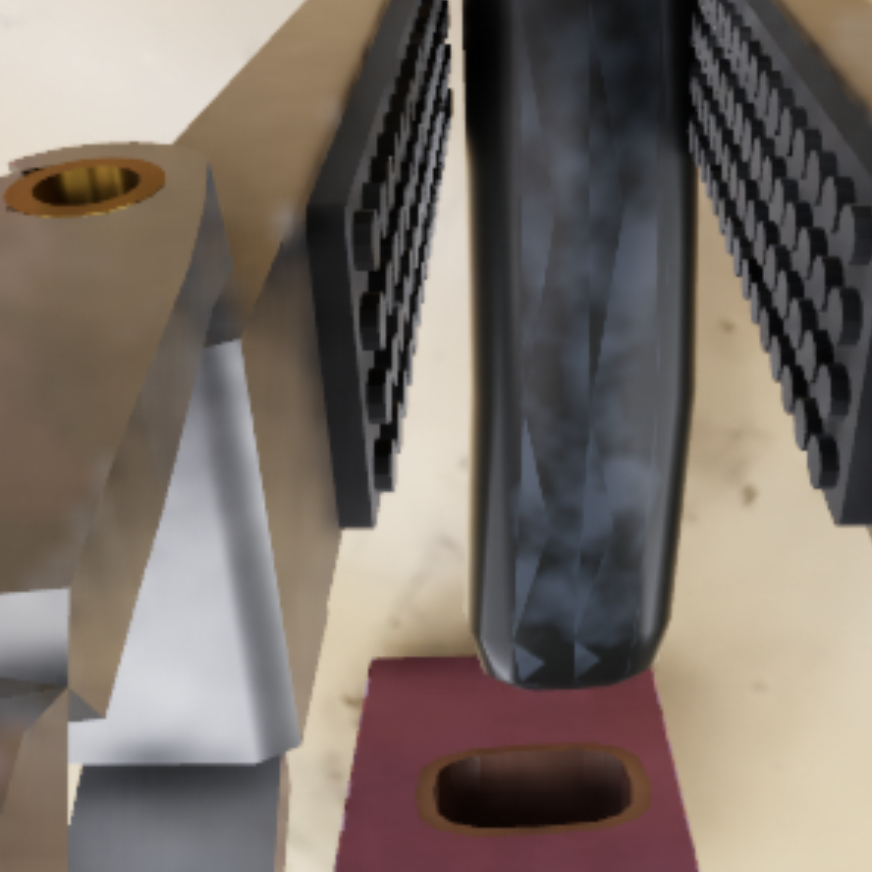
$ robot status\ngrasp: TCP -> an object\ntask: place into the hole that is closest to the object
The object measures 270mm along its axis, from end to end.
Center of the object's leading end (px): (566, 670)
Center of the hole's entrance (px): (532, 787)
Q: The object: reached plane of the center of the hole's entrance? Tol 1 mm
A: No
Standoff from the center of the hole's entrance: 0.0207 m
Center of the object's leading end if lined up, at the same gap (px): (530, 655)
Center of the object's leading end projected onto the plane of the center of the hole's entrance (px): (567, 803)
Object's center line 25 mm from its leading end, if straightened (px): (565, 493)
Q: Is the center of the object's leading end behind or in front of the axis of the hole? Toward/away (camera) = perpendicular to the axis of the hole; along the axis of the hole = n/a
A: In front
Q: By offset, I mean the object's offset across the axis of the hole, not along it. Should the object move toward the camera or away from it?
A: away
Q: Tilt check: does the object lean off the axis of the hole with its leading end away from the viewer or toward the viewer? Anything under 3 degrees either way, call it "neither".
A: Away
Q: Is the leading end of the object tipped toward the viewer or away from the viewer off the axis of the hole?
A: Away
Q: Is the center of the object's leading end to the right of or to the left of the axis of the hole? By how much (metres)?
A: 0.0047 m right
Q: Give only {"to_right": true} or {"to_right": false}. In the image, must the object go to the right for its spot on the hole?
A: {"to_right": false}
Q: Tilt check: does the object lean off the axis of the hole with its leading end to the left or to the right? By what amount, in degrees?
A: 1 degree left
